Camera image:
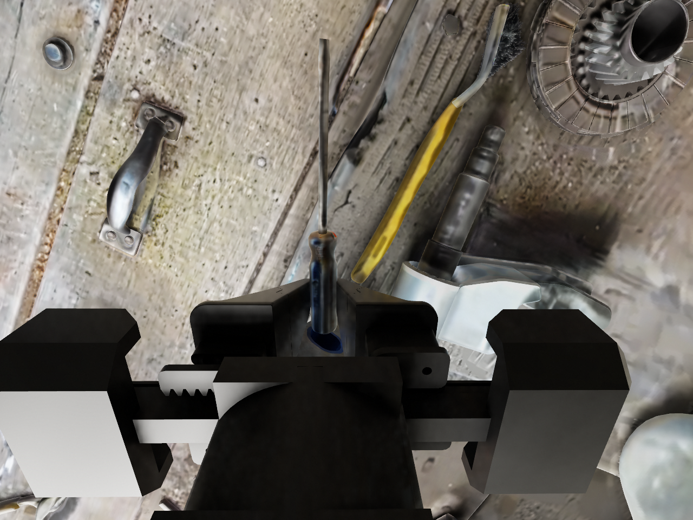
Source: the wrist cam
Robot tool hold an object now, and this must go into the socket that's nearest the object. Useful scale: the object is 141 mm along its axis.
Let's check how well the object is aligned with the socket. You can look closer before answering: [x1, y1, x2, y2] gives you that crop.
[240, 230, 390, 380]
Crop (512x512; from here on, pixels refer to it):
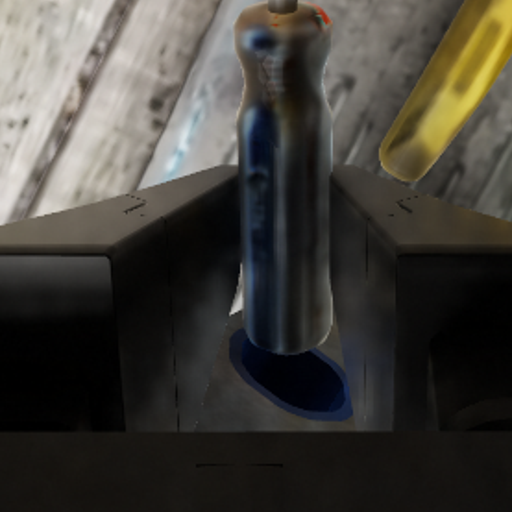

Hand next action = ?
Tilt the object's back end 25° right and 11° to the far side, pivoting on its leading end. Move the object 3.4 mm right. Then push it straight in.
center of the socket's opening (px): (293, 372)
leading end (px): (287, 340)
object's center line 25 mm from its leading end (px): (286, 204)
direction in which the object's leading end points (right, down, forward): [-0.02, 0.93, 0.38]
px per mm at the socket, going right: 6.1
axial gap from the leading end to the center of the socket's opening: 5.0 mm
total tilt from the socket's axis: 27°
